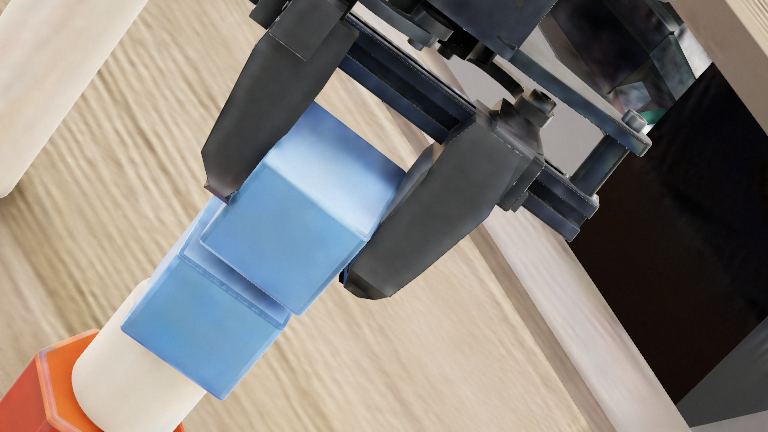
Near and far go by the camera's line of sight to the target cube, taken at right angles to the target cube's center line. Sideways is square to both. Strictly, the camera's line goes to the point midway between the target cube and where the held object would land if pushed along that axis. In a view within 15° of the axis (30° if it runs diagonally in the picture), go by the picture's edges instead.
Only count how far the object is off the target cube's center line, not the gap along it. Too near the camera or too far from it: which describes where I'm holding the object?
Too far from it.
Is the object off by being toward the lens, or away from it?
Away from the lens, 2.4 mm.
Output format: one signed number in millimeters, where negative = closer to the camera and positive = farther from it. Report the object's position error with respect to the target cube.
2.4
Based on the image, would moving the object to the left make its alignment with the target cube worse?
No
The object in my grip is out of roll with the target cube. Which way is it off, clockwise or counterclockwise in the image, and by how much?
Clockwise, by 2°.
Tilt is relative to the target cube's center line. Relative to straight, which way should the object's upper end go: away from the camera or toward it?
Its upper end should go away from the camera.
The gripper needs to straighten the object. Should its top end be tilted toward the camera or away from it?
away
